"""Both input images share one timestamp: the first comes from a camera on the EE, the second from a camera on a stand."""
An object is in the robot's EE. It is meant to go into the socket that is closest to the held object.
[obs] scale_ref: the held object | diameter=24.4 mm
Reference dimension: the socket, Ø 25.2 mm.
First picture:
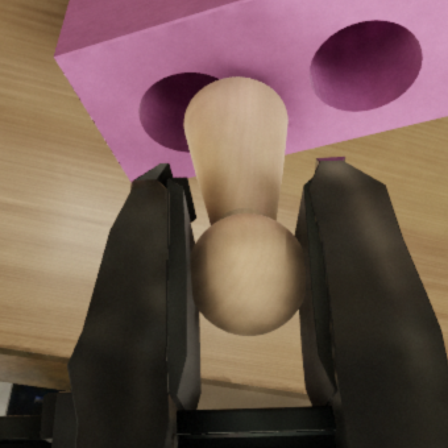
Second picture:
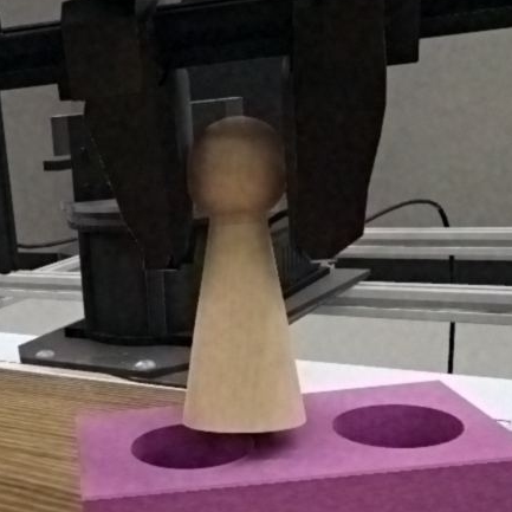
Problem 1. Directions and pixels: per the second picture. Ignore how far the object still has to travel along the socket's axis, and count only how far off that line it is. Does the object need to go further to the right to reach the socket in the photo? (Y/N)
N
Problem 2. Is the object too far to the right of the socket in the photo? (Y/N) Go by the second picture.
Y
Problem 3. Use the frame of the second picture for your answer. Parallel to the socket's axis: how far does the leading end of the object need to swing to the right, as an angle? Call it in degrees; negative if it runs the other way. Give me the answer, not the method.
1
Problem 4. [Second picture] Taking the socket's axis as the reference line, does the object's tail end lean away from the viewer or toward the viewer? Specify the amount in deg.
Away, 11 degrees
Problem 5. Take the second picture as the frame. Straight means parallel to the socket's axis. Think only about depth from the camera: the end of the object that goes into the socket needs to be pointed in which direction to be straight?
Away from the camera
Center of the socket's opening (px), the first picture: (190, 114)
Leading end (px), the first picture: (235, 123)
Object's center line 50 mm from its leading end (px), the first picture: (247, 273)
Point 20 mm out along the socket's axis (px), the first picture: (190, 174)
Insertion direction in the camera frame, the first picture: [0.00, -0.72, 0.69]
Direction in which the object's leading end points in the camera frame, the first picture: [0.01, -0.58, 0.82]
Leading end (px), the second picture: (243, 422)
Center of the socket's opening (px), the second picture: (191, 444)
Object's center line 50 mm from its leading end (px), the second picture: (236, 170)
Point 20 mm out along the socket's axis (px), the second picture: (185, 352)
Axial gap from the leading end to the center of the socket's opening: 4.7 mm
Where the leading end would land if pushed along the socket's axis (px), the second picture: (244, 443)
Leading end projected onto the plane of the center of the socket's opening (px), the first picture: (234, 110)
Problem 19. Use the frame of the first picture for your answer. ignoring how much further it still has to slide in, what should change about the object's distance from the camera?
make it farther
